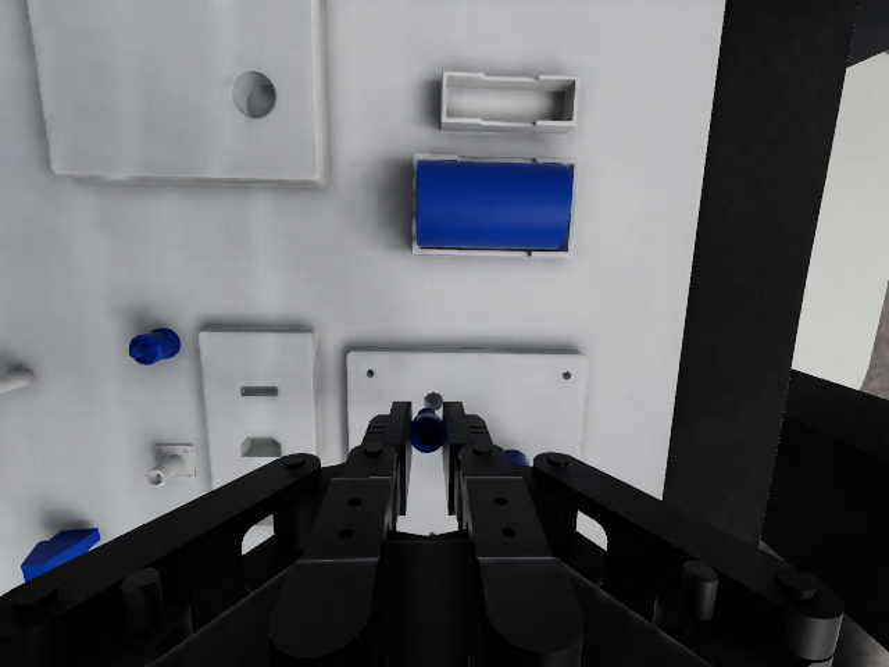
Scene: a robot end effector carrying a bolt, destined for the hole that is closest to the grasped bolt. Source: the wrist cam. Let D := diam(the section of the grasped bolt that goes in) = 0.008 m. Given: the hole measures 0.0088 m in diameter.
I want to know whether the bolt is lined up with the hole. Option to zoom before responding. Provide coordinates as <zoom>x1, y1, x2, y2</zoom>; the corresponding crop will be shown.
<zoom>360, 340, 500, 480</zoom>
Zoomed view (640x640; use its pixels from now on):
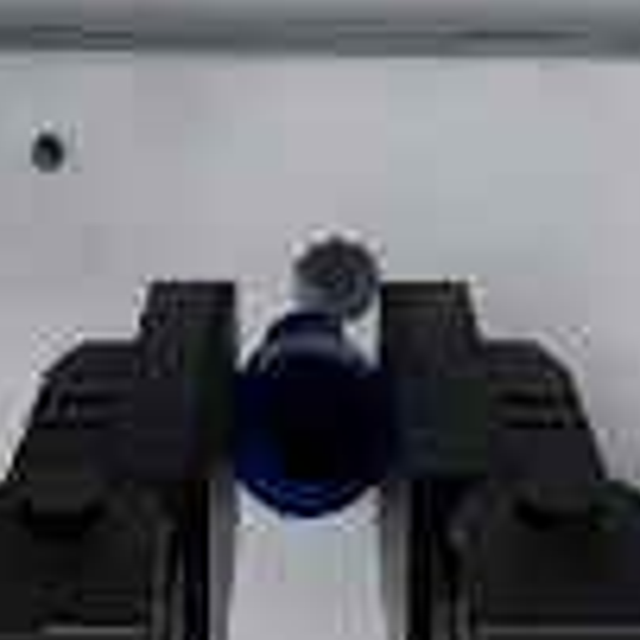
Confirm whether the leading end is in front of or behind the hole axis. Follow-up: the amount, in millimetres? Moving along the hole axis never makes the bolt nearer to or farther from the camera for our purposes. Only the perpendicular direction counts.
In front, 1.6 mm
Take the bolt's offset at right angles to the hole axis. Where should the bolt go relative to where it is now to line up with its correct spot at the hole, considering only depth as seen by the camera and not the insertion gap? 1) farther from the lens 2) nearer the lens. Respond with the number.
1
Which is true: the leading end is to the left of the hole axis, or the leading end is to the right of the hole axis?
Left
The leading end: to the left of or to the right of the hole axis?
Left
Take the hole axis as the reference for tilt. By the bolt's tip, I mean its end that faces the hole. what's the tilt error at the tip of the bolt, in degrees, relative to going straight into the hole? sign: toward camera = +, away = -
-10°
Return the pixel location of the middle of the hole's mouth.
(335,282)
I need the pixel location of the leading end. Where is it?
(304,354)
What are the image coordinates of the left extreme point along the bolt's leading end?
(258,354)
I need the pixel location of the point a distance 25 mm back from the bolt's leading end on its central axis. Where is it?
(308,425)
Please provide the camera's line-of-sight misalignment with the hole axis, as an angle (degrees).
20°
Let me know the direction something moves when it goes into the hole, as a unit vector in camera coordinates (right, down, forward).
[-0.03, -0.19, 0.98]
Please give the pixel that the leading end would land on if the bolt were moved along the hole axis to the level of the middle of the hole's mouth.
(307,267)
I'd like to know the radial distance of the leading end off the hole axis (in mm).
3.3 mm
